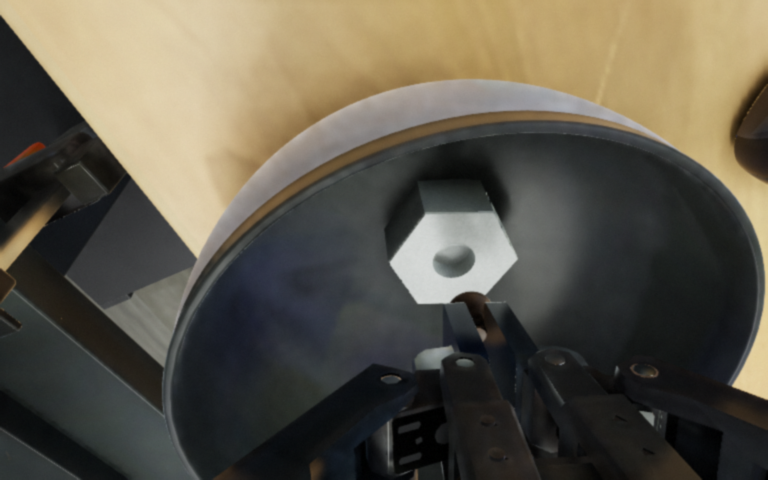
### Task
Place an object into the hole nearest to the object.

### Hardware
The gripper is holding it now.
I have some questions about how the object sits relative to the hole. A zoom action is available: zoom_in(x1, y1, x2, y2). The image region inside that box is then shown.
zoom_in(380, 210, 500, 330)
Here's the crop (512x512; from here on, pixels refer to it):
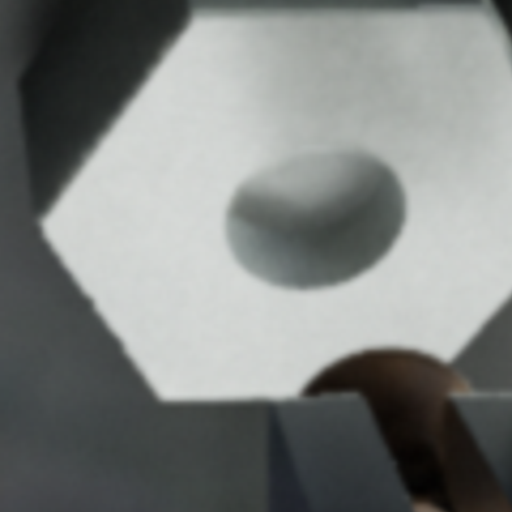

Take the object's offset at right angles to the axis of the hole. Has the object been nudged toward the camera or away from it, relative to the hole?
Away from it

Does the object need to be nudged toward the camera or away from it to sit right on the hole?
Toward it

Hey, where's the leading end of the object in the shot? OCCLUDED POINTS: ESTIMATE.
(380,422)

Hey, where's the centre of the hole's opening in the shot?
(315,218)

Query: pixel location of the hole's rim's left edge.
(226,243)

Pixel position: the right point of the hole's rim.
(404,193)

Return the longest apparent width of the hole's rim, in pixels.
185 px

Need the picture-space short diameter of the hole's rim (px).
142 px

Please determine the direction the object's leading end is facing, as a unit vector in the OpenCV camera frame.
[-0.02, -0.50, 0.87]

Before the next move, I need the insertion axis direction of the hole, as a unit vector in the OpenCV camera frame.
[-0.07, -0.57, 0.82]

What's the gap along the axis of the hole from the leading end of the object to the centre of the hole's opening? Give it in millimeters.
22.5 mm

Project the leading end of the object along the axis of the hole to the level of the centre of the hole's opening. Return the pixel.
(329,247)

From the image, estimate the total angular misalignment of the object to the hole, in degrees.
6 degrees
